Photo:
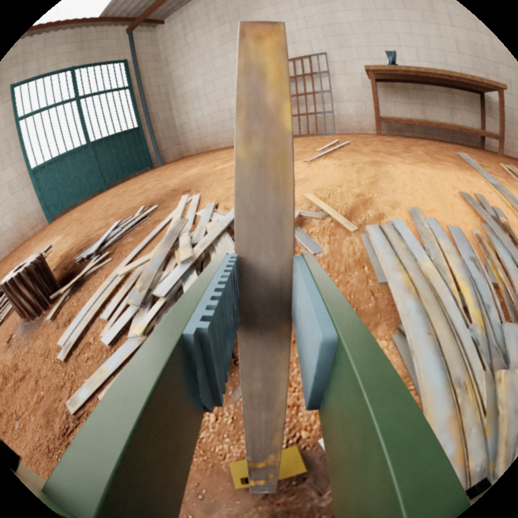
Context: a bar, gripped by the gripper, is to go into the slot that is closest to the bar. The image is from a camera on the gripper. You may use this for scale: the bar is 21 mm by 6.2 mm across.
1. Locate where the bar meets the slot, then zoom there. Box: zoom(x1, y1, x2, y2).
zoom(200, 418, 300, 518)
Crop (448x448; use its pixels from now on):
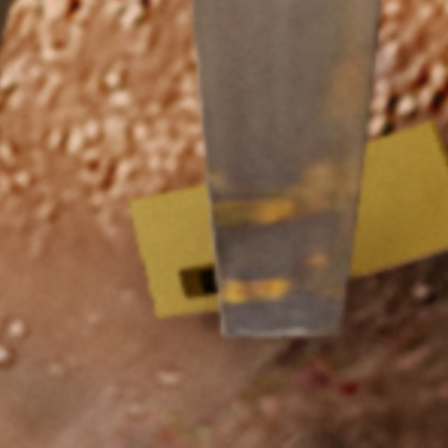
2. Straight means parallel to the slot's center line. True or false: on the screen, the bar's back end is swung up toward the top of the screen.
True
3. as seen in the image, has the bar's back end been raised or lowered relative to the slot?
it's been raised.
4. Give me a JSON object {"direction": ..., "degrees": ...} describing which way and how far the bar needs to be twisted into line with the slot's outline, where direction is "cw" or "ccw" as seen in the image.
{"direction": "ccw", "degrees": 12}
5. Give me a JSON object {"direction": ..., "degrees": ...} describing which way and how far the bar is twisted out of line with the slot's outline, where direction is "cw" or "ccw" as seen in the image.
{"direction": "cw", "degrees": 12}
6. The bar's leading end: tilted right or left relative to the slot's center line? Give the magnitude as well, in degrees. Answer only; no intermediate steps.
9° left
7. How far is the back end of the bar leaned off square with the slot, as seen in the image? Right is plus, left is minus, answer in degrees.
9°
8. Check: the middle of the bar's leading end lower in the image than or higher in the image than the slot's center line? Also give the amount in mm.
10 mm lower
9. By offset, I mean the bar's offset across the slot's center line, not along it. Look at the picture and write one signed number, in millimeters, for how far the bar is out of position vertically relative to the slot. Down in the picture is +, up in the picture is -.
+10 mm
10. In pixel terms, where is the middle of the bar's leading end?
(281, 322)
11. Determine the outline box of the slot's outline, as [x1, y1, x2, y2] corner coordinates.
[177, 246, 295, 299]
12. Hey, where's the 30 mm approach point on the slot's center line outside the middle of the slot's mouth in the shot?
(198, 272)
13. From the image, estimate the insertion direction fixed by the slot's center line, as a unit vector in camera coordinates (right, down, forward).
[0.18, 0.82, 0.54]
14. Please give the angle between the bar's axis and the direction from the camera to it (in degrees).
22
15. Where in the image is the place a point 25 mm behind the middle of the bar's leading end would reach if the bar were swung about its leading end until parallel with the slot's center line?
(255, 328)
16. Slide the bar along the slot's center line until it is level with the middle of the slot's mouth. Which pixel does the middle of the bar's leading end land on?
(288, 321)
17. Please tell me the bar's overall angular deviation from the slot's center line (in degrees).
26
